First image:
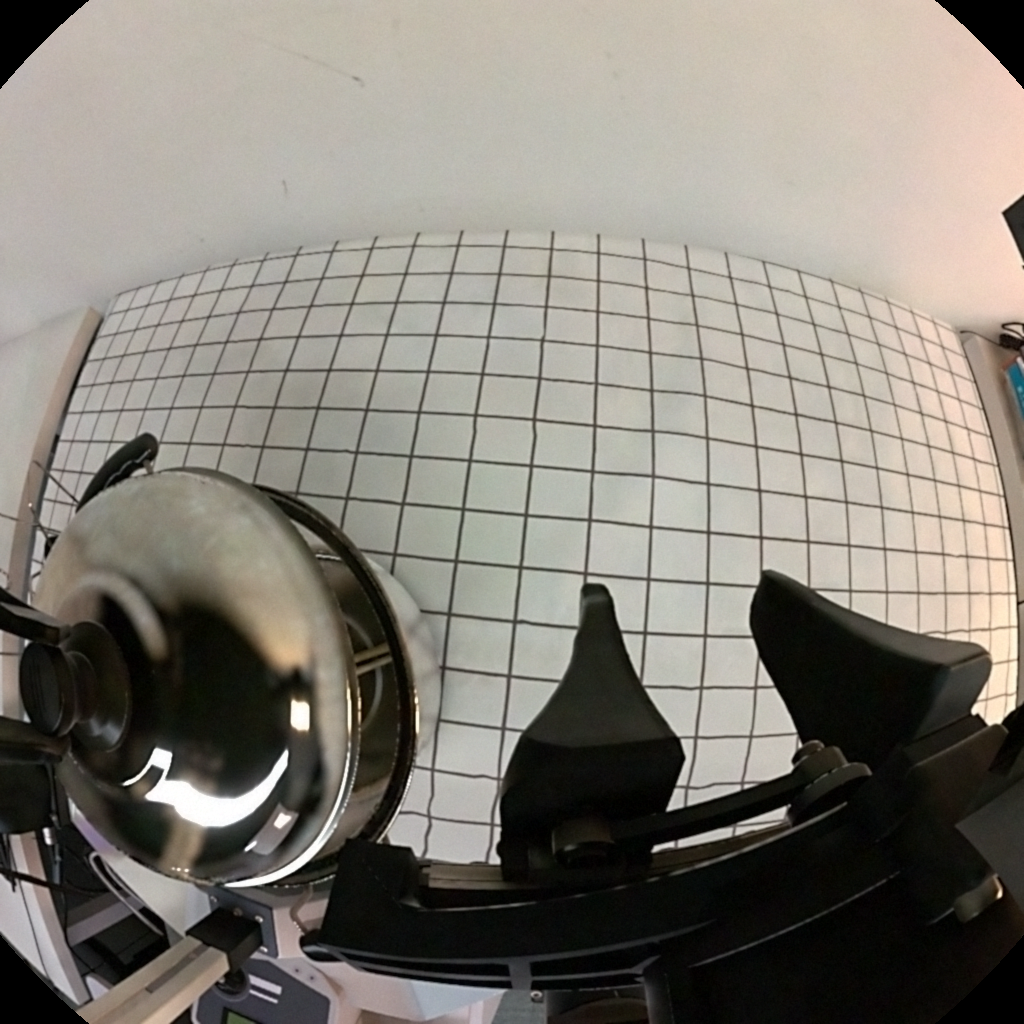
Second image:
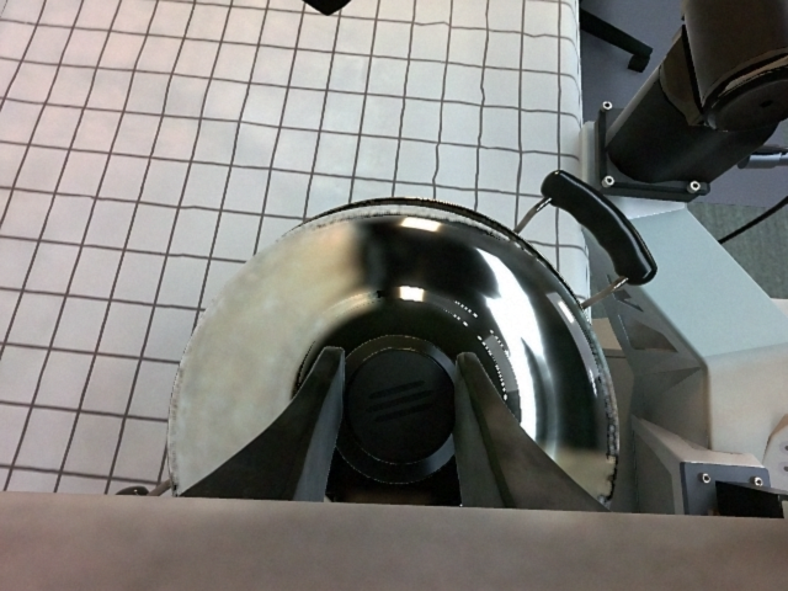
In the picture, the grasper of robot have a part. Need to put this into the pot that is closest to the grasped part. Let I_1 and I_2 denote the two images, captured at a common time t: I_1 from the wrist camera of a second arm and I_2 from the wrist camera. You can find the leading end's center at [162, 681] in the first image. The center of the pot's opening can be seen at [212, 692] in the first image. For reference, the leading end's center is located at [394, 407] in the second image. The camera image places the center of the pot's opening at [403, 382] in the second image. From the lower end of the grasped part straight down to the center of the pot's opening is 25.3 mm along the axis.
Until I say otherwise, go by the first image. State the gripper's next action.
Shift the part 8 mm down in the image and 12 mm closer to the camera. Then slide it straight in.
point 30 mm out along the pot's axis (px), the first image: [175, 696]
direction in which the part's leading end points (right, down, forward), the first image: [0.01, 0.25, 0.97]
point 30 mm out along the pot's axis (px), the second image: [405, 378]
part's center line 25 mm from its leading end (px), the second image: [396, 406]
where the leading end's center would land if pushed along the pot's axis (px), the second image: [394, 408]
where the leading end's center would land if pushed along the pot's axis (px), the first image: [193, 679]
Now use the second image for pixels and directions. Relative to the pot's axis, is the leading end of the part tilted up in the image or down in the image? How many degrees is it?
1.2° down
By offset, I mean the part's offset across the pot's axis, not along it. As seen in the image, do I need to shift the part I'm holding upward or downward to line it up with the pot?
upward
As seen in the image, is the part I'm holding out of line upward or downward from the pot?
downward
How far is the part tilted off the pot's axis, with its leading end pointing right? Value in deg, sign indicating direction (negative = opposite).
-0.4
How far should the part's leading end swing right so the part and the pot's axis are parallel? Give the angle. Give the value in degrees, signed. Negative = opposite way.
0.4
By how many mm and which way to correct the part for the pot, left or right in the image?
5 mm right
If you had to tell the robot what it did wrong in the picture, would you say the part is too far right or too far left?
I'd say it's too far left.
